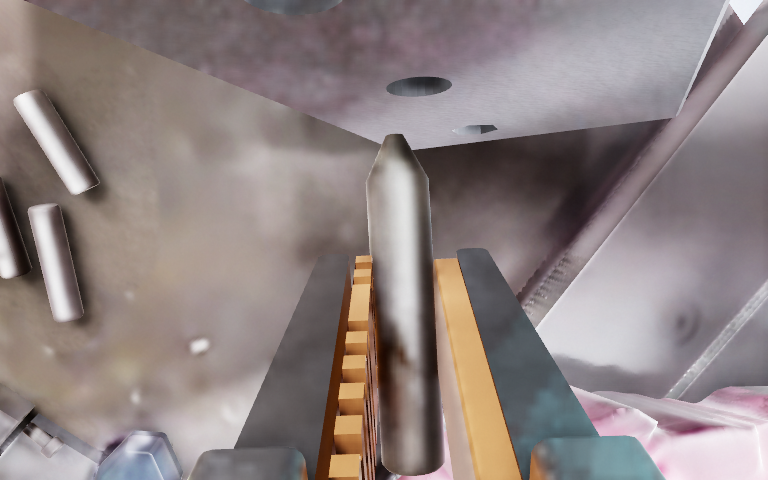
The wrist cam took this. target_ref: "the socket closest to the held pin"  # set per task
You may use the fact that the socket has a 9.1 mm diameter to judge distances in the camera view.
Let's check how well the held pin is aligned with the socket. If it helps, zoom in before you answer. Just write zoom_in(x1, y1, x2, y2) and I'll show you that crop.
zoom_in(220, 0, 590, 370)
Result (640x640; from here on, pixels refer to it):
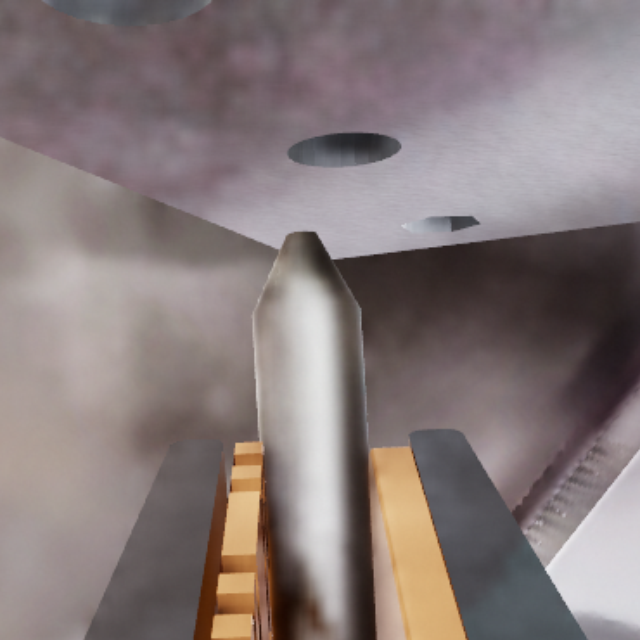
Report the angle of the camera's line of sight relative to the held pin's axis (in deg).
77.2°
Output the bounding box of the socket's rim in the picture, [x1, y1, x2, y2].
[286, 132, 401, 167]
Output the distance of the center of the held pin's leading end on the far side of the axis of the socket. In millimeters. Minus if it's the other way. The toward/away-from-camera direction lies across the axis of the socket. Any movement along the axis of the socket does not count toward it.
-2.4
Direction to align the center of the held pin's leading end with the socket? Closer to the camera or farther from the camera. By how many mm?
Farther, 2.4 mm
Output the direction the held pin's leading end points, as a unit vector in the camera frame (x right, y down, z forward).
[-0.06, -1.00, 0.03]
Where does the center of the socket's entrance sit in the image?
(343, 150)
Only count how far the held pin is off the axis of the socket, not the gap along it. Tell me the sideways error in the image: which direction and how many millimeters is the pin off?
Left, 3.6 mm
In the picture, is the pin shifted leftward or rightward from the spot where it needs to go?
It's shifted leftward.
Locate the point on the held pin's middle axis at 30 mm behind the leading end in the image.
(324, 622)
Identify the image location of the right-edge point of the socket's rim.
(401, 147)
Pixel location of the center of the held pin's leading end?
(301, 234)
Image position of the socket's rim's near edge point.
(344, 132)
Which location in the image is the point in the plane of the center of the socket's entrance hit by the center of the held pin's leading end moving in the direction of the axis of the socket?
(297, 144)
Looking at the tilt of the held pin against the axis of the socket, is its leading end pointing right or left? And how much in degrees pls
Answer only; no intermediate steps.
Left, 0.8°
